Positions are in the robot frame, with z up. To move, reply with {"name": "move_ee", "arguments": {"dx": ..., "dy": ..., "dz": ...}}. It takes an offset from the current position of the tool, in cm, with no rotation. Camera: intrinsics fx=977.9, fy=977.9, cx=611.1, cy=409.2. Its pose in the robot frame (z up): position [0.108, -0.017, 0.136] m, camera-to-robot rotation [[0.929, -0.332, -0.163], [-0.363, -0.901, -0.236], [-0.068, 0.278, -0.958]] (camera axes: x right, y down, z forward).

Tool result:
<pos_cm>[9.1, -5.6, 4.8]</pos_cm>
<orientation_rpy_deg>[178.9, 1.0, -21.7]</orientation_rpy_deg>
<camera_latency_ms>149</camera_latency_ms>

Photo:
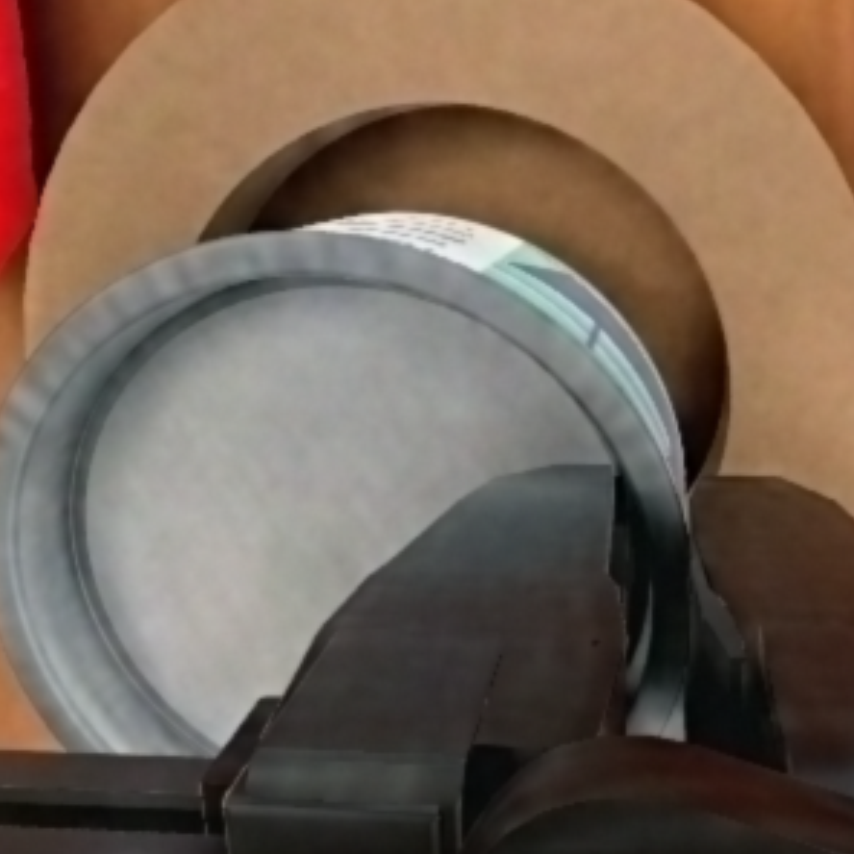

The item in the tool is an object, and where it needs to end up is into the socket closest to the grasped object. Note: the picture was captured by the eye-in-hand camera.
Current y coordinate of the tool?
-5.6 cm
